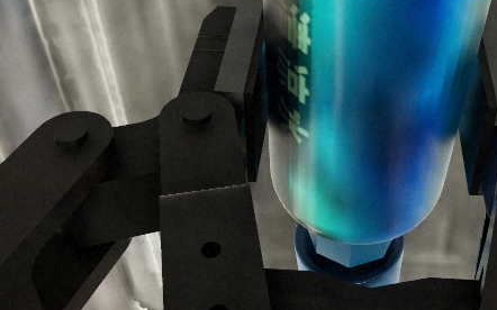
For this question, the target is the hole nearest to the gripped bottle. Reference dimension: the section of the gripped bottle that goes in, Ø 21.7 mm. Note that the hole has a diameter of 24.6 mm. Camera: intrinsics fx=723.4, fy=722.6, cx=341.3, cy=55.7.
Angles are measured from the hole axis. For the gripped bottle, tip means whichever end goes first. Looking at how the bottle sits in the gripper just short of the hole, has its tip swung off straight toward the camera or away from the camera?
Its tip has swung 7° away from the camera.

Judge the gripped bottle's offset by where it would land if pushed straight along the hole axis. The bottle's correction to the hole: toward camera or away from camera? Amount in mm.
Away from camera, 1.7 mm.

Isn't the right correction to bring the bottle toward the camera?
No

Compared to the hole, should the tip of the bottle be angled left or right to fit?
Right.
